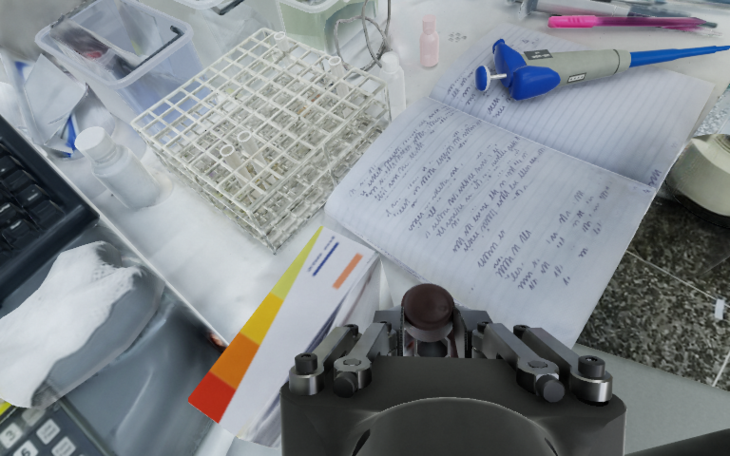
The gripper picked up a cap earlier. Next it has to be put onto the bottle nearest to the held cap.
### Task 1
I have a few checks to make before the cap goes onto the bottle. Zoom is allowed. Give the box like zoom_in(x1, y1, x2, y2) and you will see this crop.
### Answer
zoom_in(360, 280, 480, 400)
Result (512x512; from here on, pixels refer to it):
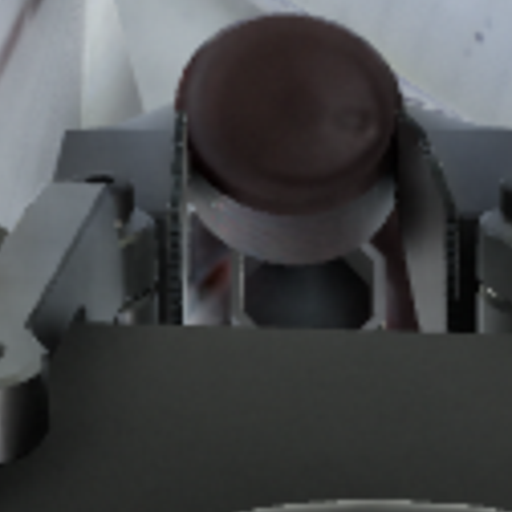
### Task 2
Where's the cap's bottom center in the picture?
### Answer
(289, 164)
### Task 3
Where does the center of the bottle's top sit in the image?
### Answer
(308, 284)
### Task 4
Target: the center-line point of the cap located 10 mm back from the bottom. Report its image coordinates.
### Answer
(290, 125)
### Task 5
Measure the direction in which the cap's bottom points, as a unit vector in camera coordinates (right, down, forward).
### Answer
[0.10, 0.63, 0.77]
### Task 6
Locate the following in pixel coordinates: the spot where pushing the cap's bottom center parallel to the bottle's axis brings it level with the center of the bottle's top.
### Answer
(290, 248)
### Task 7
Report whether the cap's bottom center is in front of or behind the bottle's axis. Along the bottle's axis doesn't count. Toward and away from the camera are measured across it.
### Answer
Behind
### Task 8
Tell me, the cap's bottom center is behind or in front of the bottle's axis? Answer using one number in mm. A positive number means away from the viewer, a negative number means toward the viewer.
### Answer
+5.0
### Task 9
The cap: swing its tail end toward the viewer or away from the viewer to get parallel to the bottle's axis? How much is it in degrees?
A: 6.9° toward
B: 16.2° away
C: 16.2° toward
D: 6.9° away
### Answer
A
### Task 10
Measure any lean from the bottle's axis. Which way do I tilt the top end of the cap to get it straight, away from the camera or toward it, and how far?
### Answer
Toward the camera, 6.9 degrees
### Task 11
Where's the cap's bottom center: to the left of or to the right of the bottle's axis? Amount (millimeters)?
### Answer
Left, 2.4 mm
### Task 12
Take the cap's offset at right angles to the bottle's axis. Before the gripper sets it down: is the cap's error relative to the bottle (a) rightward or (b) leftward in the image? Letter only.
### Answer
b
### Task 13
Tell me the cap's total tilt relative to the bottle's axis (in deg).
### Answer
7.0°
